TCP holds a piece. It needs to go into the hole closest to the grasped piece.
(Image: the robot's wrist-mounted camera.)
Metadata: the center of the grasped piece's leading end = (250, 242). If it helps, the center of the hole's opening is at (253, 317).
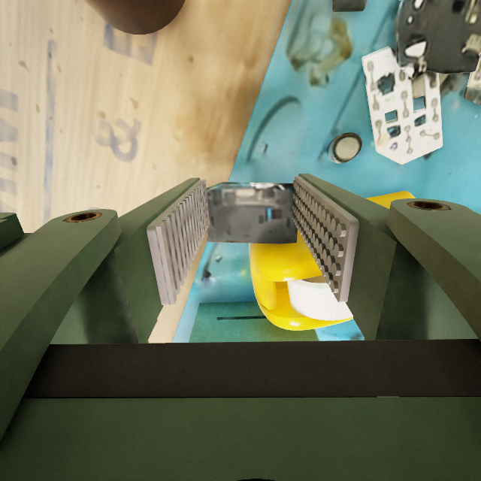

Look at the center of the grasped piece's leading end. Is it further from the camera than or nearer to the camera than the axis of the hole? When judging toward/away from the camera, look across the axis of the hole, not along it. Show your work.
Leading end at (250, 242), hole at (253, 317)
Gap along the axis ≈ 58.7 mm
Pushed straight in, it lands at (253, 330)
Its miss has a component of 12.5 px nearer to the camera
Scale that way ≈ 1.05 px/mm
Offset = 12.5 / 1.05 = 11.9 mm
So: nearer
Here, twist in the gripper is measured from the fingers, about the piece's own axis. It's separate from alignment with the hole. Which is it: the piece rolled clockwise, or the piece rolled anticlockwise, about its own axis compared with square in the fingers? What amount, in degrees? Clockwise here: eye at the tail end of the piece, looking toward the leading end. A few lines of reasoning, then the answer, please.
Across its leading end, its midline runs from (207, 241) to (296, 243)
Square in the fingers, that would run from (206, 244) to (295, 241)
So it's rolled about 6° clockwise
So: clockwise, 6°
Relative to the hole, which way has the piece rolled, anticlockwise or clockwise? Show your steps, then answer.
Across its leading end, its midline runs from (207, 241) to (296, 243)
Matched to the hole, that would run from (206, 244) to (295, 240)
So it's rolled about 7° clockwise
So: clockwise
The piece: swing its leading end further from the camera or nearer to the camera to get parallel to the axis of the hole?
nearer
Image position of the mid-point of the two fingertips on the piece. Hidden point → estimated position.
(249, 200)
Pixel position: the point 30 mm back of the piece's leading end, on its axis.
(248, 188)
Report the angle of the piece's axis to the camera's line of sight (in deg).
59°
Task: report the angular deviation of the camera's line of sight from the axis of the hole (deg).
51°
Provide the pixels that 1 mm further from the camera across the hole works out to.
1.0
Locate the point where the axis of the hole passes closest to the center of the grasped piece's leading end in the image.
(250, 235)
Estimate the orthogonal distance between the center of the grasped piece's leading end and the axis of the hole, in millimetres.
11.9 mm
